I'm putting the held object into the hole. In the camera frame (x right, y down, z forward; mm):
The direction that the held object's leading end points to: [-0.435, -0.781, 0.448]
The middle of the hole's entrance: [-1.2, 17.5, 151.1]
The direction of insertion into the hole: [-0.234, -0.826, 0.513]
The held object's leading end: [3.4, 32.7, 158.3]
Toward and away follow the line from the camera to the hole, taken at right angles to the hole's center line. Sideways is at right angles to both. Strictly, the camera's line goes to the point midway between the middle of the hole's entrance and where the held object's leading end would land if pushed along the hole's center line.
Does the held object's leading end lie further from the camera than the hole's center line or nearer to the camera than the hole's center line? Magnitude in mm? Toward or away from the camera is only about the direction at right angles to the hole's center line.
14.3 mm further
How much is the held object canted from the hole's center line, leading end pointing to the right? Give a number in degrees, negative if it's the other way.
-12
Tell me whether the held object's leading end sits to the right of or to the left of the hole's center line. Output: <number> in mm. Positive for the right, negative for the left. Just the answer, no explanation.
0.9
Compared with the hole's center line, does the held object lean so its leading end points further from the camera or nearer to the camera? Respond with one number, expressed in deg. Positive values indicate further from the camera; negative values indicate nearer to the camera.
-3
